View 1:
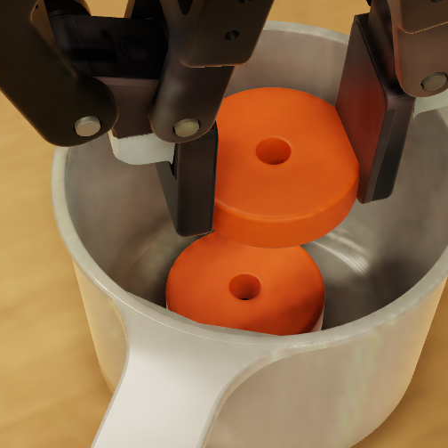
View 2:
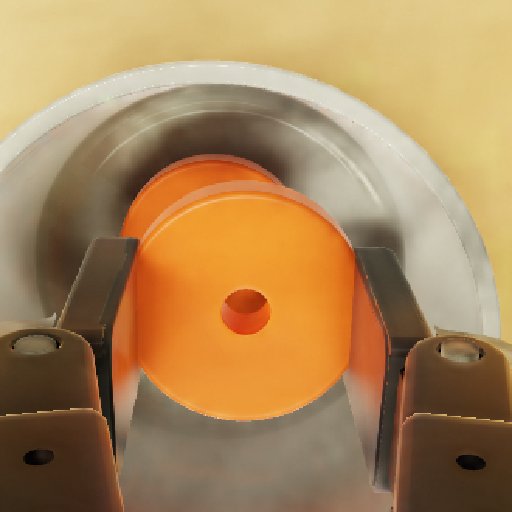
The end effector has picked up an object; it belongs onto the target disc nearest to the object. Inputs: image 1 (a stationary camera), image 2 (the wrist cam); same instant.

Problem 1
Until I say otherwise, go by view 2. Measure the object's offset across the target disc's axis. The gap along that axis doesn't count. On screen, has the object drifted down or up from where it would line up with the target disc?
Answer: Up

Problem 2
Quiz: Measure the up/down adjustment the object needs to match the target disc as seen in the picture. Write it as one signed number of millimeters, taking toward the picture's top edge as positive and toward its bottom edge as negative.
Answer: -3 mm

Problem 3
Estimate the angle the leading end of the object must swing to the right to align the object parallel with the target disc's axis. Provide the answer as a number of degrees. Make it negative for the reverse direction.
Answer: 0

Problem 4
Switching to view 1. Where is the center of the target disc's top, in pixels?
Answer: x=245, y=288

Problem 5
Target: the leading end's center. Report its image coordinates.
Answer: x=271, y=181

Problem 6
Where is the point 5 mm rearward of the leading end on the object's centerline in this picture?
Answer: x=272, y=166

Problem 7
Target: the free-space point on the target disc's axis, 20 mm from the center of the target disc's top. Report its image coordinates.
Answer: x=247, y=235

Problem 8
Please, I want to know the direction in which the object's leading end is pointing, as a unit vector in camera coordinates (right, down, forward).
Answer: [0.01, 0.59, 0.81]

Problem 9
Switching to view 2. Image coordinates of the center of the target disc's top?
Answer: x=214, y=256

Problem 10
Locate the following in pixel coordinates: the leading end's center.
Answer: x=245, y=292

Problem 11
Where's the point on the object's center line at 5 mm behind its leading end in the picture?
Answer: x=245, y=301

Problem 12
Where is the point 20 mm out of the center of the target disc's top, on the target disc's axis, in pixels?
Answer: x=210, y=285

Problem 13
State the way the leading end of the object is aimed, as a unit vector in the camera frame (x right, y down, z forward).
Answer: [-0.08, -0.31, 0.95]

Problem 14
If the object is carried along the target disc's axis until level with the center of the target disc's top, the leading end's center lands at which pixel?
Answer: x=246, y=242

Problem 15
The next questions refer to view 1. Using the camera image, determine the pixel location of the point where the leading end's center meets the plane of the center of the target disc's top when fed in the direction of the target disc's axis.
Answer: x=267, y=273
